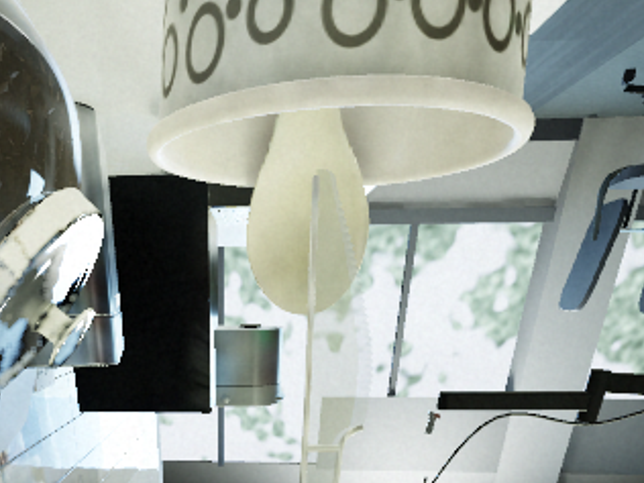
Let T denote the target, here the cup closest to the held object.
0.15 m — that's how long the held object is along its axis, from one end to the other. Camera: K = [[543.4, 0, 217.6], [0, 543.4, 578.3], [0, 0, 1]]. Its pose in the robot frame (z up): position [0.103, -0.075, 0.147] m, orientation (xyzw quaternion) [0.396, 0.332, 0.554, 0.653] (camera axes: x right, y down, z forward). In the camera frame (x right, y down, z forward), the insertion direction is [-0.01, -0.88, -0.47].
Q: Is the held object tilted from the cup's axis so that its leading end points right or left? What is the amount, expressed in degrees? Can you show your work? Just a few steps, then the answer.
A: Leading end at [326, 169]
50 mm back along its center line: [314, 378]
If it were straight, that would be at [311, 377]
The difference has a component of 2.8 px right
At about 3.52 px/mm, that's 2.8 / 3.52 = 0.8 mm
Its tail end leans asin(0.8 / 50) = 1° that way, so its leading end points left
Answer: left, 1°

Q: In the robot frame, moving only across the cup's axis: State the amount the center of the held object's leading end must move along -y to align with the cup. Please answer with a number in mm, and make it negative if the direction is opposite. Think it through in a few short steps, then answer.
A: Move right ≈ 0.1 mm, along [0.01, 1.00, 0.00]
Move to the far side ≈ -4.8 mm, along [1.00, -0.01, 0.00]
y: 0.1 × 1.0 + -4.8 × -0.01 = 0.1 mm
Answer: -0.1

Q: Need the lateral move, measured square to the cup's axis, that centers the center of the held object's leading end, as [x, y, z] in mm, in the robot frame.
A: [-4.8, 0.2, 0.0]

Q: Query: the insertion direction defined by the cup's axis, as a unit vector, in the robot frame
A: [0.00, 0.00, -1.00]

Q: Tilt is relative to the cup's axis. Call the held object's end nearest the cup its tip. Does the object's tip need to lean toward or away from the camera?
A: It needs to lean toward the camera.

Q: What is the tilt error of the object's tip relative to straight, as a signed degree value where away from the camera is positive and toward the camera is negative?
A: +12°
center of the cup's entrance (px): [327, 157]
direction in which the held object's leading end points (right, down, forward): [0.01, -0.96, -0.26]
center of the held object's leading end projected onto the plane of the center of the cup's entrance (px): [326, 161]
